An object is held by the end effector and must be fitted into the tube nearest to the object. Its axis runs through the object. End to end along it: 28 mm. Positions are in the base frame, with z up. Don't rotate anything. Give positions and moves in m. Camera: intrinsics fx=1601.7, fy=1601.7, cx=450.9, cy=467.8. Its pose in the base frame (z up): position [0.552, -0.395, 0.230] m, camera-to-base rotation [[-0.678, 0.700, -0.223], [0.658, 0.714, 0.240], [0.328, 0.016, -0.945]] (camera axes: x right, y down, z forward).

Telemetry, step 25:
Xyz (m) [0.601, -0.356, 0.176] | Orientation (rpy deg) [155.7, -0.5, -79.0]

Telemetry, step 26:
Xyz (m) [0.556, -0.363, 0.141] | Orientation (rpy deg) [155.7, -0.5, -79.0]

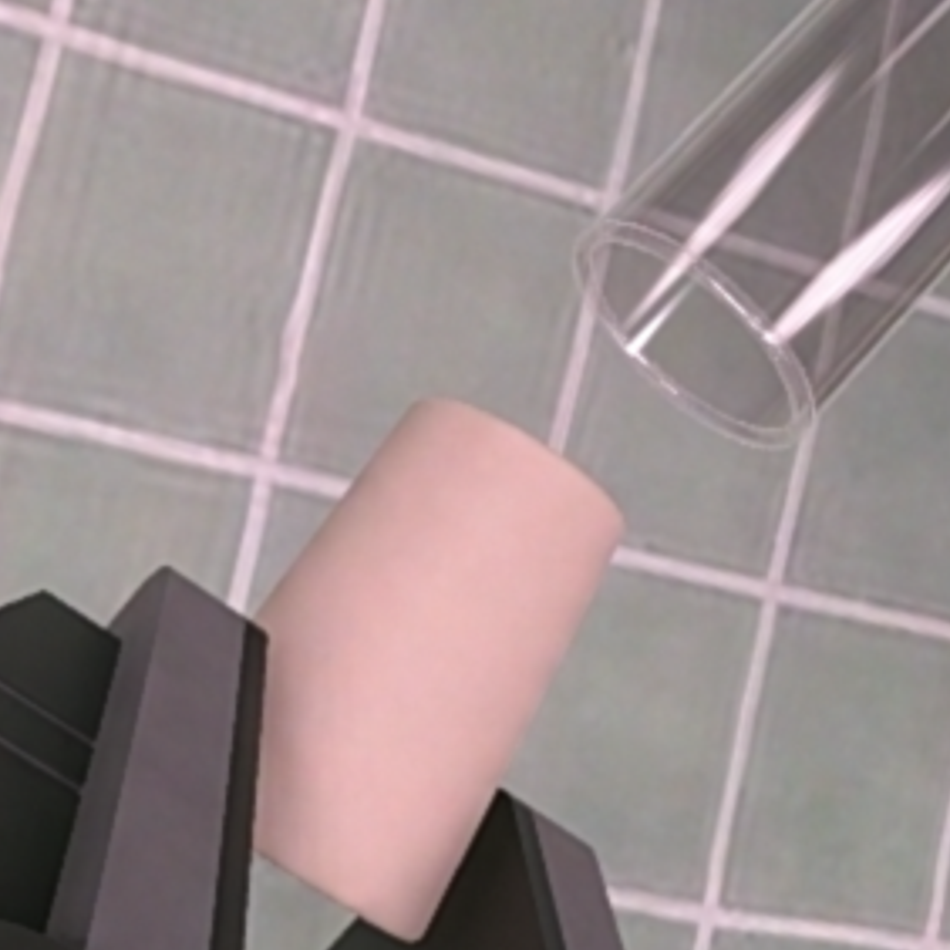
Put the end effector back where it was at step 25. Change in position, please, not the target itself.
[0.045, 0.007, 0.035]

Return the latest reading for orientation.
[155.7, -0.5, -79.0]
